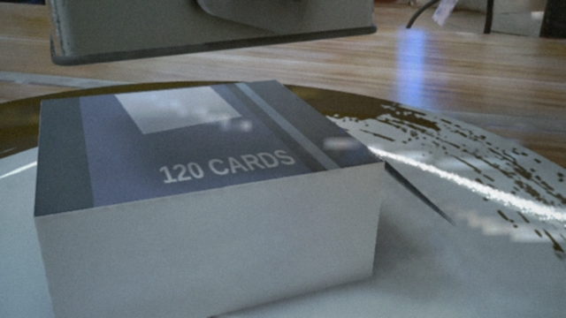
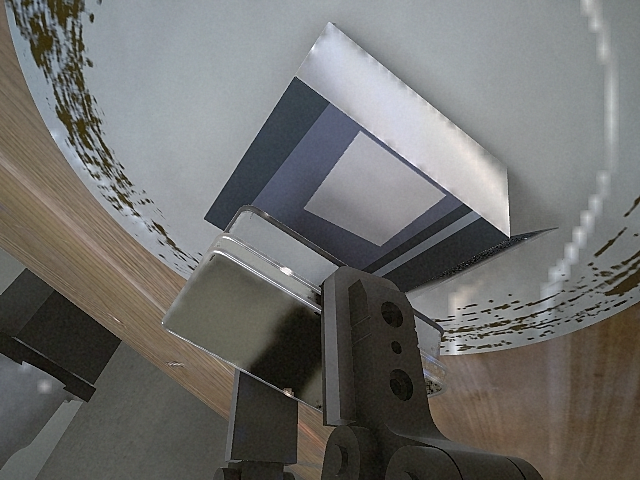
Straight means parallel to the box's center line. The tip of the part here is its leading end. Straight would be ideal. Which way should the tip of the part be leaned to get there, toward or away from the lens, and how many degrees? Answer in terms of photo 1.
Away from the lens, 3.7°
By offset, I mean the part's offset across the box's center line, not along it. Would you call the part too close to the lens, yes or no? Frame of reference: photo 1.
Yes
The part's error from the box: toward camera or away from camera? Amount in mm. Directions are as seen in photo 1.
Toward camera, 7.9 mm.
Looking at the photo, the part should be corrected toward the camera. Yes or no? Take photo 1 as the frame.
No
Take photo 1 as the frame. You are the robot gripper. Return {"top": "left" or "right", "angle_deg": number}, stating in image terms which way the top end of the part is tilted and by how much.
{"top": "left", "angle_deg": 3.1}
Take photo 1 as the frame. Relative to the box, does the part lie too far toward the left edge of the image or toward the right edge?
It lies too far toward the right edge.
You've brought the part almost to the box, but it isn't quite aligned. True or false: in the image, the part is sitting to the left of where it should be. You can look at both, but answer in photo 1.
False
